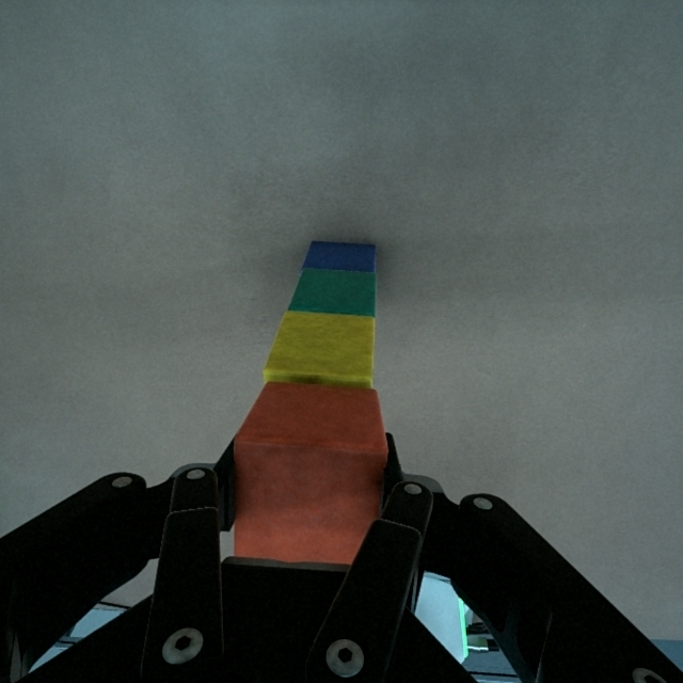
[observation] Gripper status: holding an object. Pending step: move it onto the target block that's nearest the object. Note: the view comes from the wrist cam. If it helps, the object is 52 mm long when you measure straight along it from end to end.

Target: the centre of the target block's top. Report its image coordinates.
(317, 412)

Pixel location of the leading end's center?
(318, 434)

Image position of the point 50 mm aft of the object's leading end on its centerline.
(307, 506)

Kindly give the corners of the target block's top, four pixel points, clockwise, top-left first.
(261, 371), (371, 380), (365, 447), (271, 439)

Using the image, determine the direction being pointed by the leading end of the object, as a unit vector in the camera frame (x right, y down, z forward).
[0.02, -0.25, 0.97]

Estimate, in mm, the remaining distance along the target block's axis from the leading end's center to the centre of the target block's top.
13 mm

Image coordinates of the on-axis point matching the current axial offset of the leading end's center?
(313, 433)

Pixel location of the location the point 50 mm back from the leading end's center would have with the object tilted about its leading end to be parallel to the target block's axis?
(299, 545)

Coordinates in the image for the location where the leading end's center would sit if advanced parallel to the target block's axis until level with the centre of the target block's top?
(322, 413)

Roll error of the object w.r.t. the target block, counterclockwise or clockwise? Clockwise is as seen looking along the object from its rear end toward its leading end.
clockwise

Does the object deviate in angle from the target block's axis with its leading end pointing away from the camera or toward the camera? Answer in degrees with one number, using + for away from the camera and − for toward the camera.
23.5

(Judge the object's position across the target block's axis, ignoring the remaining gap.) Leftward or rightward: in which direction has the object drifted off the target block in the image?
Rightward

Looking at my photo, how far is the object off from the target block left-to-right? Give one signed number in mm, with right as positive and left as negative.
+3 mm
